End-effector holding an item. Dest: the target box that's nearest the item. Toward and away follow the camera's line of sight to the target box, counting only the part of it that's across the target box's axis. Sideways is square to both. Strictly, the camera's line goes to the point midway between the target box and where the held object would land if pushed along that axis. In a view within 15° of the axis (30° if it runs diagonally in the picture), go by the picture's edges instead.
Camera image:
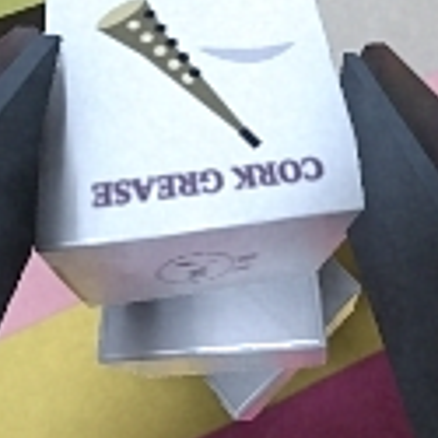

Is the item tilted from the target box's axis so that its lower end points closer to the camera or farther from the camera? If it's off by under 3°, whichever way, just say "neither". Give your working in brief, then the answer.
Lower end at [191, 183]
30 mm back along its center line: [192, 110]
If it were straight, that would be at [153, 110]
The difference has a component of 16.6 px closer to the camera
At about 5.81 px/mm, that's 16.6 / 5.81 = 2.9 mm
Its upper end leans asin(2.9 / 30) = 6° that way, so its lower end points farther from the camera
Final answer: farther

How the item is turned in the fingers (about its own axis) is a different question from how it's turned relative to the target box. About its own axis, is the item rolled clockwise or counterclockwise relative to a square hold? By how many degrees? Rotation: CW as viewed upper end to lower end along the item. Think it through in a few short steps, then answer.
Across its lower end, its midline runs from [87, 195] to [290, 172]
Square in the fingers, that would run from [88, 180] to [292, 187]
So it's rolled about 9° counterclockwise
Final answer: 9° counterclockwise

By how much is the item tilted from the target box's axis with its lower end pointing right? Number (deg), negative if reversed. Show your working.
Lower end at [191, 183]
30 mm back along its center line: [192, 110]
If it were straight, that would be at [153, 110]
The difference has a component of 34.1 px right
At about 6.84 px/mm, that's 34.1 / 6.84 = 5.0 mm
Its upper end leans asin(5.0 / 30) = 10° that way, so its lower end points left
Final answer: -10

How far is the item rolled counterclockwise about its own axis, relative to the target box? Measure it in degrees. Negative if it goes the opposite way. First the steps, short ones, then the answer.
Across its lower end, its midline runs from [87, 195] to [290, 172]
Matched to the target box, that would run from [87, 185] to [291, 181]
So it's rolled about 6° counterclockwise
Final answer: 6

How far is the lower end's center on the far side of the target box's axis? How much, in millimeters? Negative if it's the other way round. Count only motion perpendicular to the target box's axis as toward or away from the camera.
6.7

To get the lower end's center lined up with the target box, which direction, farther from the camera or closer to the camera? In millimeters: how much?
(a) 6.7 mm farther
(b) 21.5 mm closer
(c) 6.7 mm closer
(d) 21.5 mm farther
c

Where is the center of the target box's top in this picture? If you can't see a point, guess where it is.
[206, 222]

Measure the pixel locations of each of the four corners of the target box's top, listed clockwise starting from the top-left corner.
[114, 127], [296, 108], [329, 349], [93, 365]

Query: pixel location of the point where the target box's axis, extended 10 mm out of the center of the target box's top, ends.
[197, 205]

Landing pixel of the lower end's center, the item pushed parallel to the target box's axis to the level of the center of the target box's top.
[195, 191]

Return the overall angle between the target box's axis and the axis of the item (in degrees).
11
